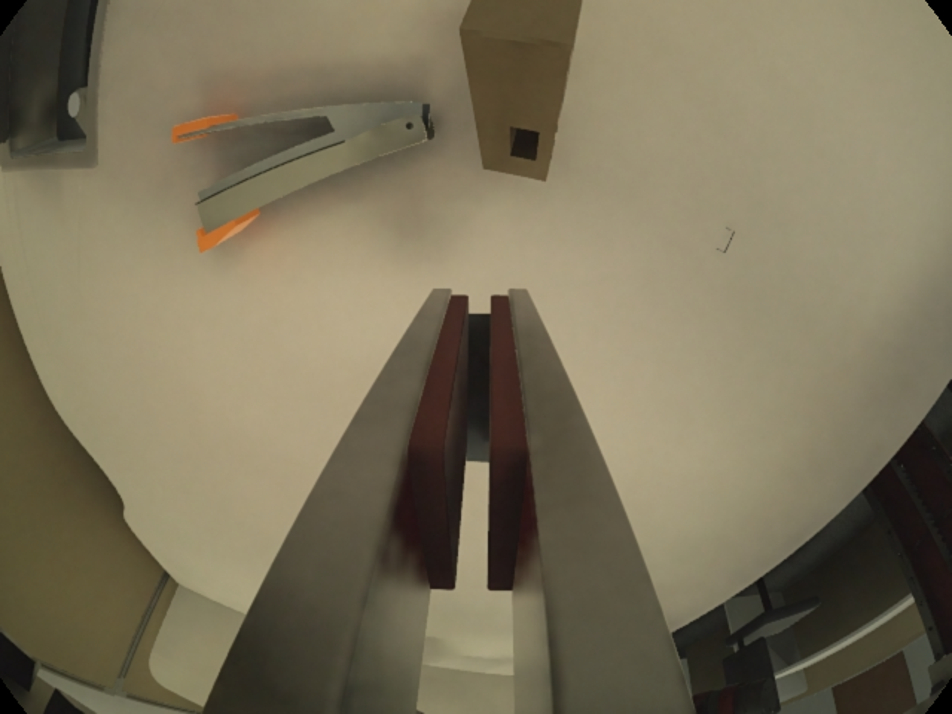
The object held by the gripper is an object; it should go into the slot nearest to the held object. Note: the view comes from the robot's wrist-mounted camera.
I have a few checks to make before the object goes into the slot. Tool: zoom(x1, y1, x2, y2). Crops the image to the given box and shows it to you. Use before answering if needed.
zoom(250, 60, 750, 560)
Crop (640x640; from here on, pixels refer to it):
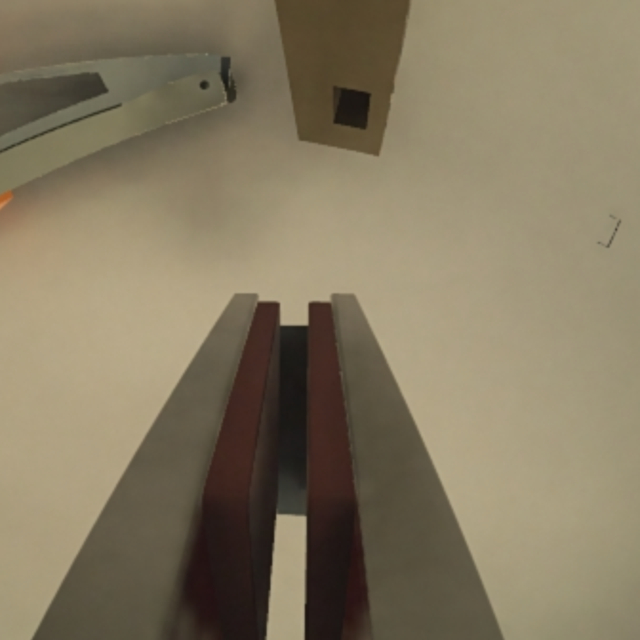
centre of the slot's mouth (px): (350, 109)
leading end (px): (298, 326)
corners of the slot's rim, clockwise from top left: (332, 85), (370, 93), (366, 129), (333, 123)
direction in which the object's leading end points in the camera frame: [0.01, -1.00, -0.06]
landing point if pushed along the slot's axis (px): (347, 123)
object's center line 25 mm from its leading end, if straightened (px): (258, 494)
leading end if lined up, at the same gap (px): (298, 324)

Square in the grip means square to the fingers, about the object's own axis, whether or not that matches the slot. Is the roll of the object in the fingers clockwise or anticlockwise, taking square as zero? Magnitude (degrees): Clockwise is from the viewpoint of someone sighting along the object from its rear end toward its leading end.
anticlockwise, 7°

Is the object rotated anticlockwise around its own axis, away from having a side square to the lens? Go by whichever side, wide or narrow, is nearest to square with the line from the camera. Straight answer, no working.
yes

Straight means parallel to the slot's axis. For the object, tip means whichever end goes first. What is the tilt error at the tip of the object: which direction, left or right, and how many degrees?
Left, 13°

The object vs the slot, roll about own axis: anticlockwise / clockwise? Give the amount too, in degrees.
anticlockwise, 4°

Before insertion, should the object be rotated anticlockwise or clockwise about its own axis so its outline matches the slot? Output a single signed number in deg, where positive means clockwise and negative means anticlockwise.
4

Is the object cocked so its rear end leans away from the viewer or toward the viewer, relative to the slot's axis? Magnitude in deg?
away, 1°

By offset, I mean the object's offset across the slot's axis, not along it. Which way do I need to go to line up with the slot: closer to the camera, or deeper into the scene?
Closer to the camera.
